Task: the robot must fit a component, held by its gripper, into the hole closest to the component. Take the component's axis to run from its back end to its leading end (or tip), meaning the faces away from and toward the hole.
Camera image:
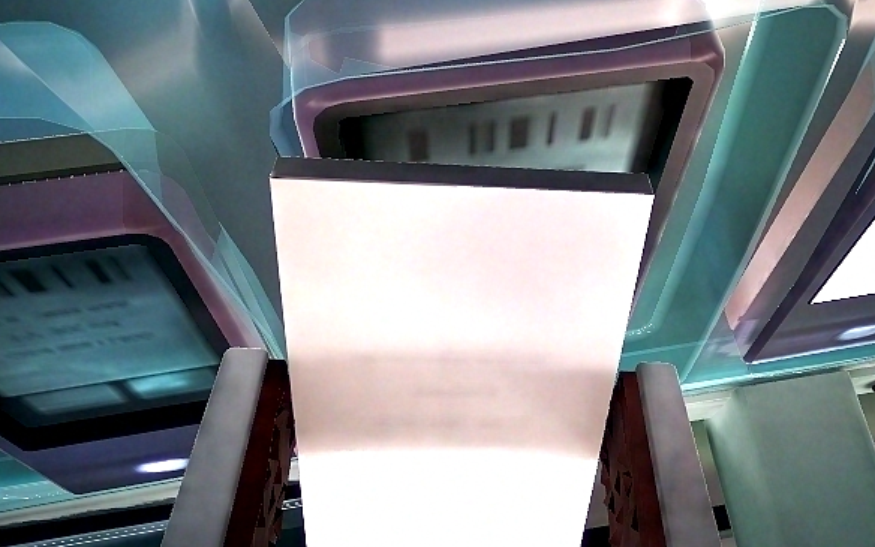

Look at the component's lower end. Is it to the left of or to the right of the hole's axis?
left
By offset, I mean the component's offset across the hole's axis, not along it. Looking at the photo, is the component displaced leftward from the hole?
Yes
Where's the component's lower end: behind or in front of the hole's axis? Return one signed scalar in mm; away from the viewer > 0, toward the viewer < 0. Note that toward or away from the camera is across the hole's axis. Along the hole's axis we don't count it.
-4
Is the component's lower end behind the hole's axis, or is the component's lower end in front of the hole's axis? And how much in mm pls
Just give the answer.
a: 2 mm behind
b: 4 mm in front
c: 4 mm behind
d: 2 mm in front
b
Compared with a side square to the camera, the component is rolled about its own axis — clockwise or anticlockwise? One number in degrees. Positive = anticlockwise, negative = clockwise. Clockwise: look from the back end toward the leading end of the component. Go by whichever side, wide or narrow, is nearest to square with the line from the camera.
-2
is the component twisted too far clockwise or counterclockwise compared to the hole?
clockwise
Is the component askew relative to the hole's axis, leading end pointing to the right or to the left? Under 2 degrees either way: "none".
right
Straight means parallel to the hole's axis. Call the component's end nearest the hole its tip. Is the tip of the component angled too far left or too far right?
Too far right
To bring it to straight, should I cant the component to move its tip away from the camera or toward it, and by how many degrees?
Tip toward the camera, 25°
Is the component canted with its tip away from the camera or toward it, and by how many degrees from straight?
Tip away from the camera, 25°
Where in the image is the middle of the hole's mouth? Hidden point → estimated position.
(509, 241)
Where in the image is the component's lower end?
(454, 377)
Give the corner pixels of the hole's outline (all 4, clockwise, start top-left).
(332, 117), (699, 73), (614, 316), (384, 352)
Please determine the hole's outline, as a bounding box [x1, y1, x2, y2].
[332, 73, 699, 352]
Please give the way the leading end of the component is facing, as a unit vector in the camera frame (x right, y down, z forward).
[-0.05, -0.59, 0.80]
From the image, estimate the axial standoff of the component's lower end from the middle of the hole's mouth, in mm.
21
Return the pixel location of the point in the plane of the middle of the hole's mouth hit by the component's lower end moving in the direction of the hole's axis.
(431, 241)
